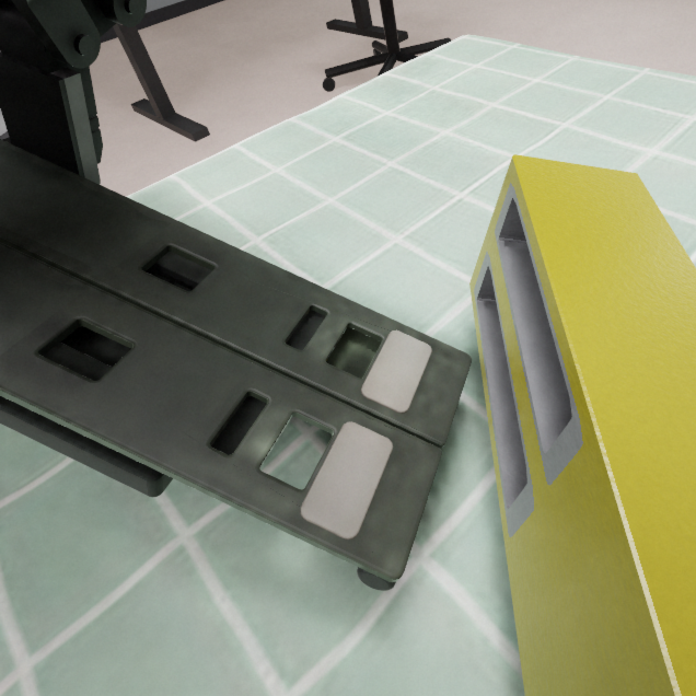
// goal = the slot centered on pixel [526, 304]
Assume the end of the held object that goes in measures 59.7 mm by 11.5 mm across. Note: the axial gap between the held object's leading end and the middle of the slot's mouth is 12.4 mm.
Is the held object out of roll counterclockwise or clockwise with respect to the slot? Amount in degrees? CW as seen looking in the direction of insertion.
0°

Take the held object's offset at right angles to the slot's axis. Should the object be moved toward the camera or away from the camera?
toward the camera

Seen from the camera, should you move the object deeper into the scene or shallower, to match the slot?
Shallower

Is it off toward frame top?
No

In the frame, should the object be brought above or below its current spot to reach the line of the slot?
Above

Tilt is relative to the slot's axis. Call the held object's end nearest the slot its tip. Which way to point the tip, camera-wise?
Away from the camera.

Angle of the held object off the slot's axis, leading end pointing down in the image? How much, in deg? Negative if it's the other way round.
19

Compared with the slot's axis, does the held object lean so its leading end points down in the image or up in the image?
Down

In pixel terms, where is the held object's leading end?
(437, 457)

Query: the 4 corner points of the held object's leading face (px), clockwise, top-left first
(473, 356), (401, 581), (388, 596), (461, 376)

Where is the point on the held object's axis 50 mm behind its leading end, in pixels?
(246, 367)
